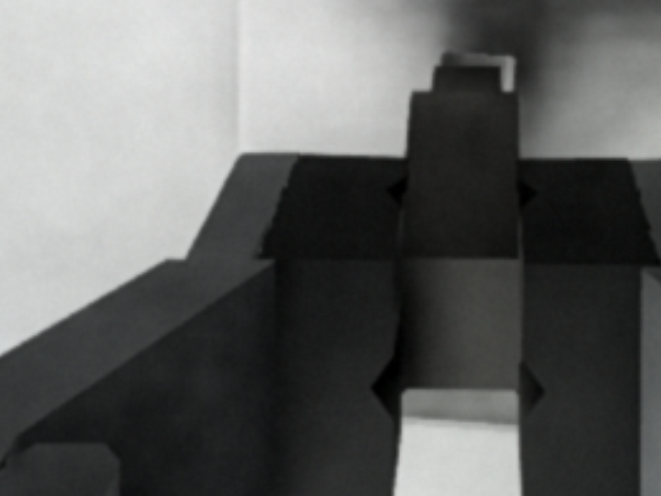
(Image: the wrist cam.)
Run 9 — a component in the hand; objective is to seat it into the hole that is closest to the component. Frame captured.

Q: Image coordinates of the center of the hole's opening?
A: [472, 134]
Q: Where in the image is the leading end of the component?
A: [467, 156]
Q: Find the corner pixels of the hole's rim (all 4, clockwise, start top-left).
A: [441, 52], [515, 57], [501, 212], [431, 207]
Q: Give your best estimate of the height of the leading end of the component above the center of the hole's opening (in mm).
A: 3 mm
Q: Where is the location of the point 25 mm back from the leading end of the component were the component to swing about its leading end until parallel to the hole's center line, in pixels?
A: [460, 402]
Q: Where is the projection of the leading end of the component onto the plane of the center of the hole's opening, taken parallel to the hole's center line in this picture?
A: [468, 132]
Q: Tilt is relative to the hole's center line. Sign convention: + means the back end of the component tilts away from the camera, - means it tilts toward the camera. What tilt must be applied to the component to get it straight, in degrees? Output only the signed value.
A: +16
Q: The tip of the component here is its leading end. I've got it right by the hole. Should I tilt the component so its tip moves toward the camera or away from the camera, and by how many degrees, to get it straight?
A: Tip toward the camera, 16°
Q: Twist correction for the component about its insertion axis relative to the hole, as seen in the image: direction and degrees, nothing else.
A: clockwise 4°
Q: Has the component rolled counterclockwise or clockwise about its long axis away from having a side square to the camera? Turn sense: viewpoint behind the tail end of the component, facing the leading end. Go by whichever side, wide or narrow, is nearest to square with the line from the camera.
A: counterclockwise
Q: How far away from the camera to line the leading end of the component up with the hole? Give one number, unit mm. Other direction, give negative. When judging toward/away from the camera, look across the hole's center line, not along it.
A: 0
